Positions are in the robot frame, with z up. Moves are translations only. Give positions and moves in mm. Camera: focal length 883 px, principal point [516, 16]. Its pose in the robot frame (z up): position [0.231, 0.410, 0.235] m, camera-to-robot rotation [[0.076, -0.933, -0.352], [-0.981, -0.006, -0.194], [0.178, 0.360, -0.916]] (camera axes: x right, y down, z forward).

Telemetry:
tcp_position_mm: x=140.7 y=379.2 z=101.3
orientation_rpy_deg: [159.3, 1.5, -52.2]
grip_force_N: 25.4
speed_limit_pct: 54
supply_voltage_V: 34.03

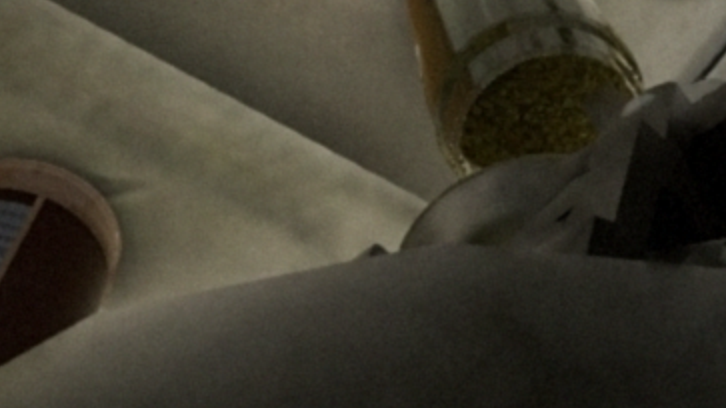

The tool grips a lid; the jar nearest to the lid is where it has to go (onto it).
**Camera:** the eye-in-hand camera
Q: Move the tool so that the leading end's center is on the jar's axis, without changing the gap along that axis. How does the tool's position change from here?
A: x=7.1 y=-9.8 z=0.0
